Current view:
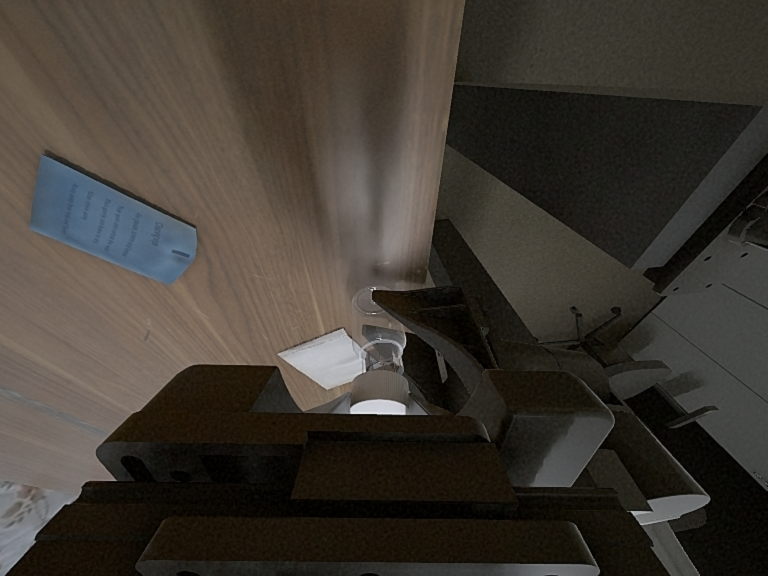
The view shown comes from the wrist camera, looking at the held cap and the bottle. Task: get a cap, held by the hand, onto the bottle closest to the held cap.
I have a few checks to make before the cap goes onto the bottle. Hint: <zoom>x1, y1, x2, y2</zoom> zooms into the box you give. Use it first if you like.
<zoom>330, 310, 460, 440</zoom>
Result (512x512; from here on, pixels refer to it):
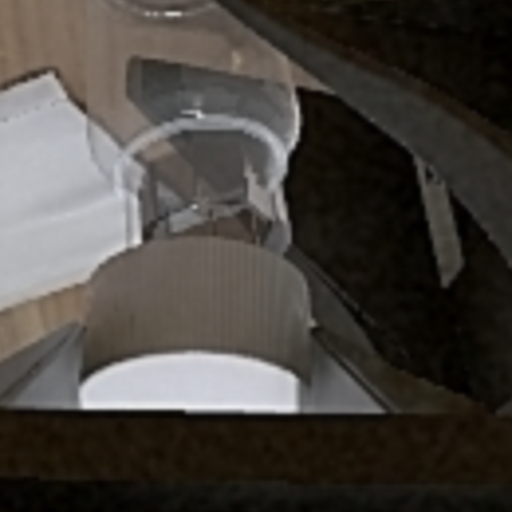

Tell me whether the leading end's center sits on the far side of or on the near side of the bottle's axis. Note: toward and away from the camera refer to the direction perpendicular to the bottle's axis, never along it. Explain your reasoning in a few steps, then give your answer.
Leading end at (197, 293), bottle at (207, 235)
Gap along the axis ≈ 20.4 mm
Pushed straight on, it lands at (186, 187)
Its miss has a component of 49.7 px to the near side
Scale that way ≈ 2.85 px/mm
Offset = 49.7 / 2.85 = 17.4 mm
Answer: near side

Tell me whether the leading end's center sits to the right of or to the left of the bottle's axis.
left

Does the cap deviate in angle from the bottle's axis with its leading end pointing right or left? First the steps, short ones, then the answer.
Leading end at (197, 293)
10 mm back along its center line: (196, 354)
If it were straight, that would be at (203, 353)
The difference has a component of 7.5 px left
At about 6.28 px/mm, that's 7.5 / 6.28 = 1.2 mm
Its rear end leans asin(1.2 / 10) = 7° that way, so its leading end points right
Answer: right
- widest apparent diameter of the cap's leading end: 221 px
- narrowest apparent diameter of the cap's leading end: 107 px
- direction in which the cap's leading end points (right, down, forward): [0.01, -0.66, 0.75]
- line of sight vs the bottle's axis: 60°
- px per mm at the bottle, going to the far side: 2.7
